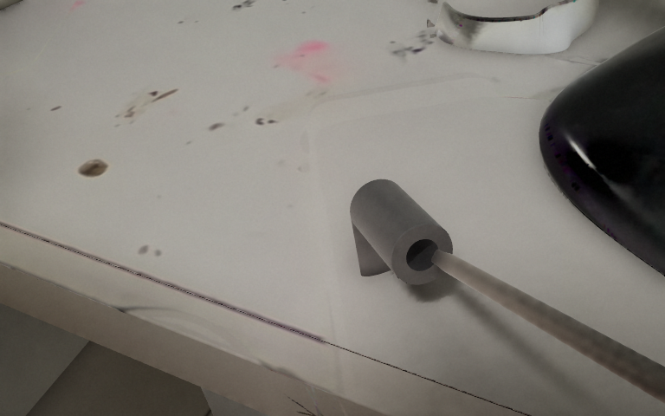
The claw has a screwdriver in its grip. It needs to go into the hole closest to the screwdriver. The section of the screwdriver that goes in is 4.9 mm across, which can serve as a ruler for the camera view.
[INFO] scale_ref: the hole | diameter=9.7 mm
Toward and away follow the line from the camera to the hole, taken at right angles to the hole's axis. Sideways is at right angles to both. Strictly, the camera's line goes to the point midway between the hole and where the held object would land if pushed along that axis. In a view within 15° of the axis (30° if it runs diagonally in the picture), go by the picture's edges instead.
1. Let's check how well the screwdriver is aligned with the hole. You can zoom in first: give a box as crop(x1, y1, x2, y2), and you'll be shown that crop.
crop(370, 200, 500, 330)
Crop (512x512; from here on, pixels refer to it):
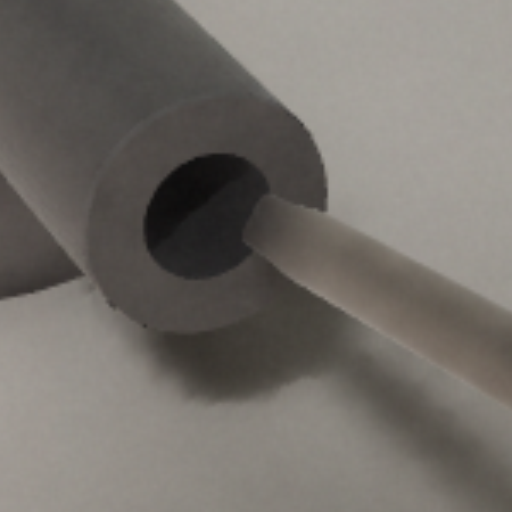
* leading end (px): (254, 215)
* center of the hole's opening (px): (208, 216)
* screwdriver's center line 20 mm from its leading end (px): (365, 277)
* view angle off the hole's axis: 35°
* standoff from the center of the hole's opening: 5.7 mm
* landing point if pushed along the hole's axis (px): (221, 180)

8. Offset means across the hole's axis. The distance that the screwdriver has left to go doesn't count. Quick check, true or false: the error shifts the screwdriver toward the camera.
True

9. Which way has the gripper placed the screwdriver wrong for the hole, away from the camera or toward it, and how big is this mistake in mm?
Toward the camera, 1.5 mm.

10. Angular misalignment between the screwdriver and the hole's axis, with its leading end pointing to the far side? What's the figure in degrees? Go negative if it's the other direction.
14

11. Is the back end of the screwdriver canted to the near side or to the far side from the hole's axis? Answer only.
near side
